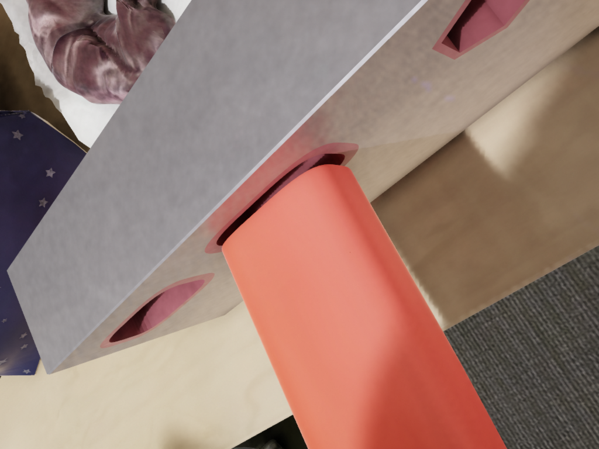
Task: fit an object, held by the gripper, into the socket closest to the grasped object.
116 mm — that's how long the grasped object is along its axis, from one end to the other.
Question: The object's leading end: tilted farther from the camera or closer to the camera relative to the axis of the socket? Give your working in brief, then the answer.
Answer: If it were straight, the object would be seen about 73° from end-on
It's seen about 68° from end-on
Its tail end leans 73 - 68 = 5° closer to the camera, so its leading end points farther from the camera
Answer: Farther

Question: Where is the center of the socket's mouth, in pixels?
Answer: (278, 202)

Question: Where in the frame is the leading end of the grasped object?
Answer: (283, 211)

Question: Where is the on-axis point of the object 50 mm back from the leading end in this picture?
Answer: (376, 401)

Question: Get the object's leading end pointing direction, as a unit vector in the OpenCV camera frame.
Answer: [-0.42, -0.84, 0.33]

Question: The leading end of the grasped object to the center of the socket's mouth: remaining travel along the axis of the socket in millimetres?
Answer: 2.6 mm

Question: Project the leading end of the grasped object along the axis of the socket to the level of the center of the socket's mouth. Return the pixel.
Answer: (278, 202)
